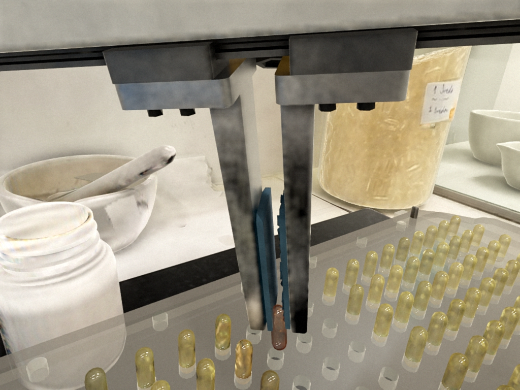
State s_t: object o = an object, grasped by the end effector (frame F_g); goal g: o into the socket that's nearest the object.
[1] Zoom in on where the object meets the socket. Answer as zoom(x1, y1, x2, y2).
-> zoom(230, 290, 330, 390)
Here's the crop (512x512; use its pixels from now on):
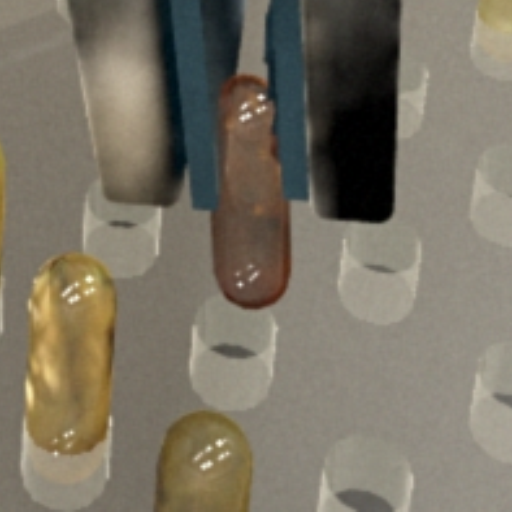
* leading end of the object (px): (253, 300)
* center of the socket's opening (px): (235, 324)
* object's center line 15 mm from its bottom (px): (246, 133)
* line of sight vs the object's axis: 50°
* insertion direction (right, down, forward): [-0.06, 0.93, 0.38]
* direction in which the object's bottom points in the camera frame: [0.05, 0.96, 0.27]
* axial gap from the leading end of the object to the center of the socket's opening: 2 mm
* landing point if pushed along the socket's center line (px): (252, 317)
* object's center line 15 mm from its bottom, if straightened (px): (269, 148)
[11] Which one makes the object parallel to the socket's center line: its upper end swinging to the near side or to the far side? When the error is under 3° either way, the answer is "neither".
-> near side
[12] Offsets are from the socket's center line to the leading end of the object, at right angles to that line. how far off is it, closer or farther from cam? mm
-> farther, 1 mm
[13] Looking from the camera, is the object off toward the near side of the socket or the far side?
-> Far side
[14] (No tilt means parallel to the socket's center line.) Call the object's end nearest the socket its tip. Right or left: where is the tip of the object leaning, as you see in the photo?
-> right
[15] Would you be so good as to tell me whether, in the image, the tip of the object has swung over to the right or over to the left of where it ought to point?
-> It has swung 7° over to the right.
